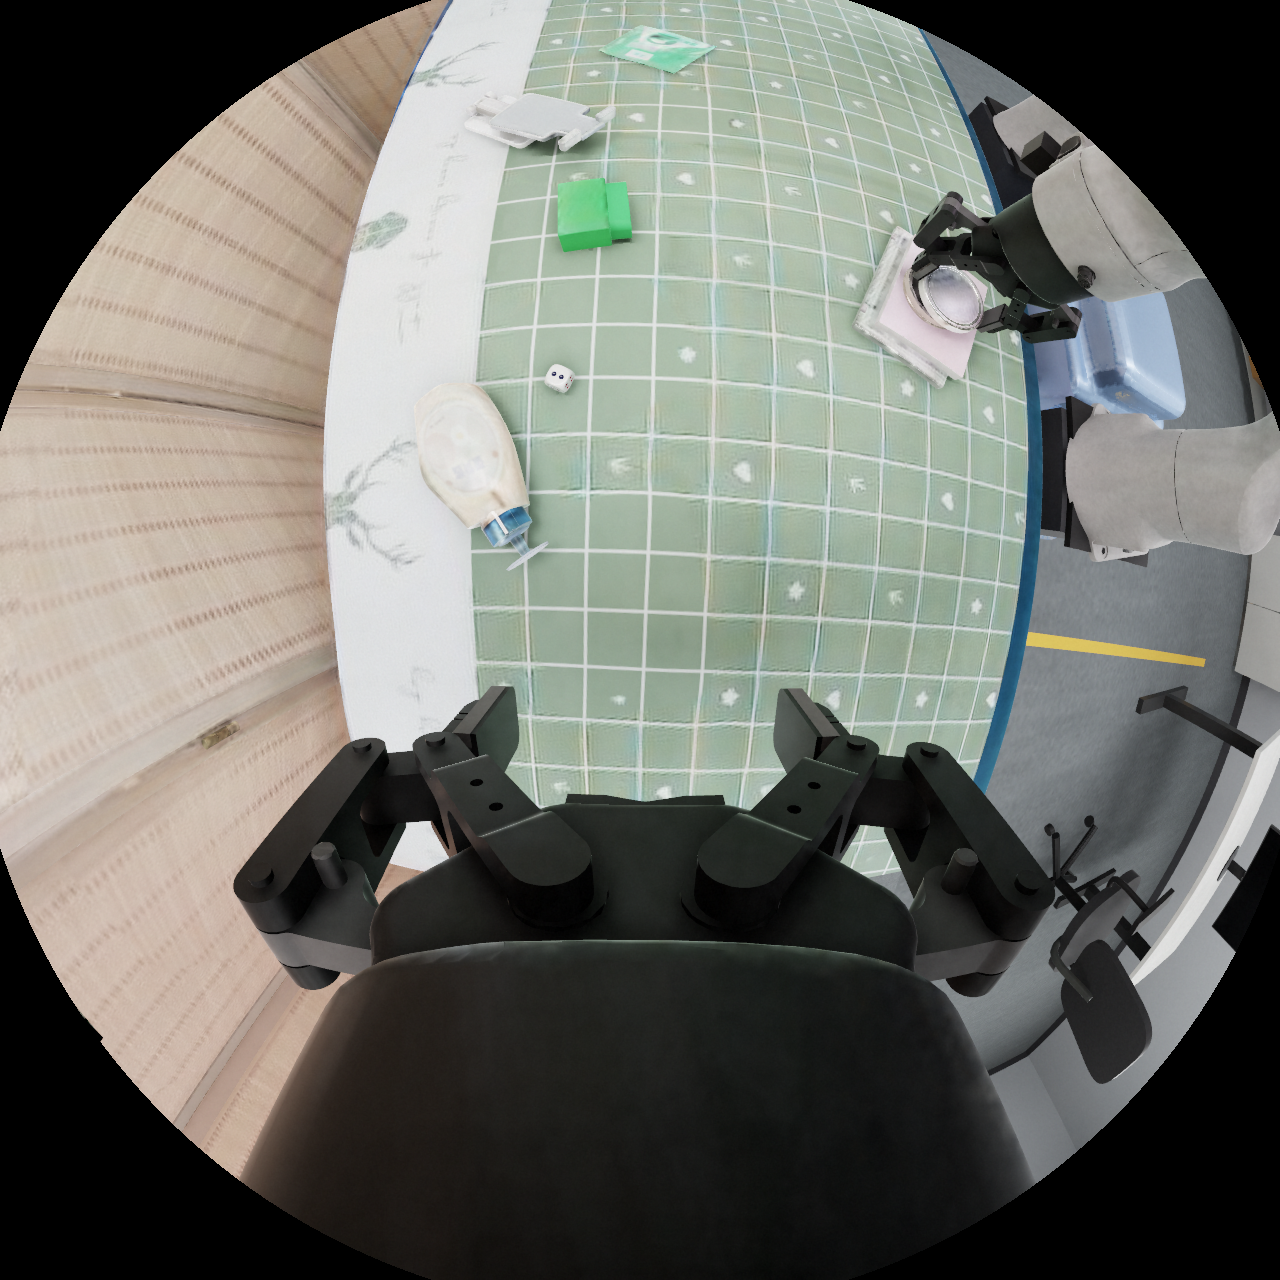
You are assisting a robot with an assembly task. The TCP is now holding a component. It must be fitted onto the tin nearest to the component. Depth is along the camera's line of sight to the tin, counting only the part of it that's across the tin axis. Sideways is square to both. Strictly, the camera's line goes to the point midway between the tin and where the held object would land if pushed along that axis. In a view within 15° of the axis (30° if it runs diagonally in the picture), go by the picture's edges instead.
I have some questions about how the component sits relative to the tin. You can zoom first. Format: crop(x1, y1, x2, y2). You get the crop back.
crop(890, 250, 1030, 390)
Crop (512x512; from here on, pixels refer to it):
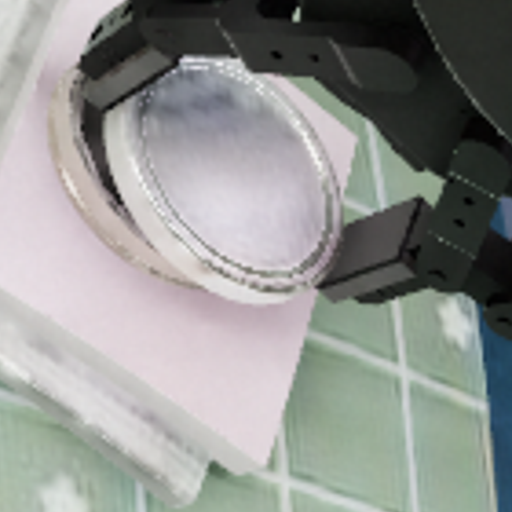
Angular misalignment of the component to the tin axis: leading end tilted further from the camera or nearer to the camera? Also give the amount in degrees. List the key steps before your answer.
If it were straight, the component would be seen about 46° from end-on
It's seen about 42° from end-on
Its back end leans 46 - 42 = 4° nearer to the camera, so its leading end points further from the camera
Answer: further, 4°
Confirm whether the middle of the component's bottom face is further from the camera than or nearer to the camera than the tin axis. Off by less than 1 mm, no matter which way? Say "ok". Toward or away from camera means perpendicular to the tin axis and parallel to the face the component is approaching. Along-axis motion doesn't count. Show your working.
Leading end at [219, 177], tin at [179, 158]
Gap along the axis ≈ 4.3 mm
Pushed straight on, it lands at [209, 183]
Its miss has a component of 9.2 px further from the camera
Scale that way ≈ 2.54 px/mm
Offset = 9.2 / 2.54 = 3.6 mm
Answer: further
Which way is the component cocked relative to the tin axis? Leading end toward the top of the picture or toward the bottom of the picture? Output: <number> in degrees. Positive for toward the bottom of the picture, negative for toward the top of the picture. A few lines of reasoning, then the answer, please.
Leading end at [219, 177]
10 mm back along its center line: [241, 166]
If it were straight, that would be at [241, 164]
The difference has a component of 1.5 px toward the bottom of the picture
At about 4.3 px/mm, that's 1.5 / 4.3 = 0.3 mm
Its back end leans asin(0.3 / 10) = 2° that way, so its leading end points toward the top of the picture
Answer: -2
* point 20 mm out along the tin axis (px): [223, 129]
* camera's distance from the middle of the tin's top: 47.4 cm
